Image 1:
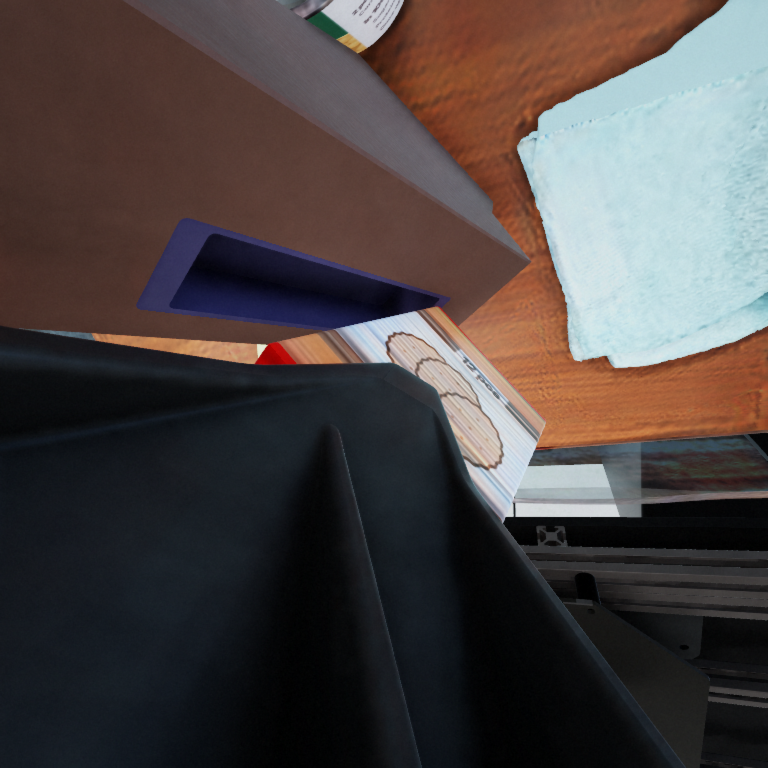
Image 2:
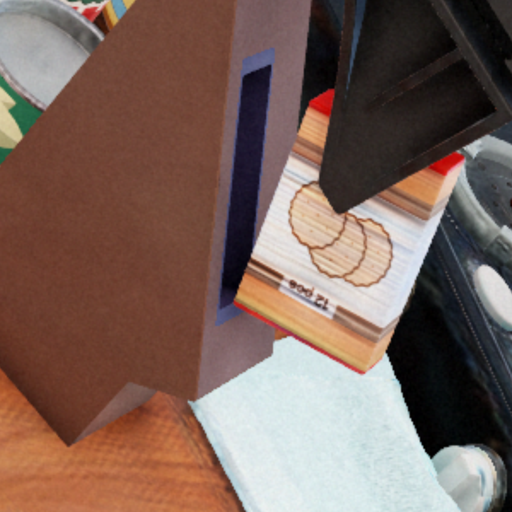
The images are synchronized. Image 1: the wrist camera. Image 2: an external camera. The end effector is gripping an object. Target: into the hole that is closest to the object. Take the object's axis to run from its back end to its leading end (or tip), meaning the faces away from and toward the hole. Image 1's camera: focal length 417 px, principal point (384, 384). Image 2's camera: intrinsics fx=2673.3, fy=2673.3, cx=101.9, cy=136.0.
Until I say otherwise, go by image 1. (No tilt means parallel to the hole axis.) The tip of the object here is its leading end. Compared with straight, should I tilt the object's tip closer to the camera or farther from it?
Farther from the camera.

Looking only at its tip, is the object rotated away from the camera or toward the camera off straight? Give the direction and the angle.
Toward the camera, 11°

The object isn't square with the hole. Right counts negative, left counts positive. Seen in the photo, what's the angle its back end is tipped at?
-11°

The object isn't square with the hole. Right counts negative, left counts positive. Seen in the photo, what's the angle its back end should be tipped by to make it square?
11°

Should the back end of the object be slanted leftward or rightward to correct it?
It should be slanted leftward.
